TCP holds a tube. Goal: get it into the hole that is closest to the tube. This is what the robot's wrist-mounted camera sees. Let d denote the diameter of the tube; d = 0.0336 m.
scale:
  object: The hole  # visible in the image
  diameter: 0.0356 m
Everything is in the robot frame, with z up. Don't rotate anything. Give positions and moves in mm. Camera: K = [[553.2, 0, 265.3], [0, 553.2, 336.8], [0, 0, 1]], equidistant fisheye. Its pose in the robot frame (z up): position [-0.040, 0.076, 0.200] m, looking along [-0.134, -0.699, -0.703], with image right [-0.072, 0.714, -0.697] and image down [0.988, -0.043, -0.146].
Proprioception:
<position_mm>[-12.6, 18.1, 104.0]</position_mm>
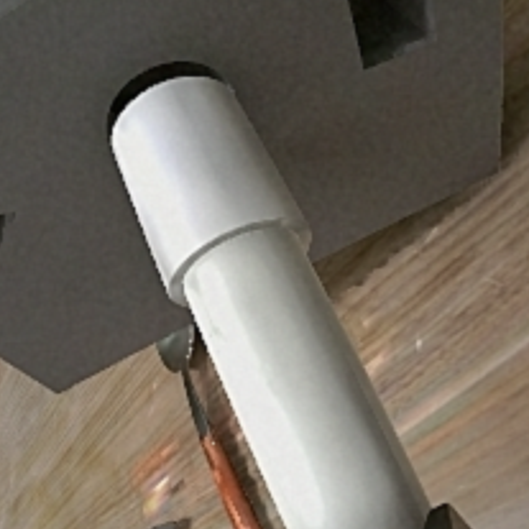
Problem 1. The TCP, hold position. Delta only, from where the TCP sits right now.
[0.0, 0.0, 0.0]
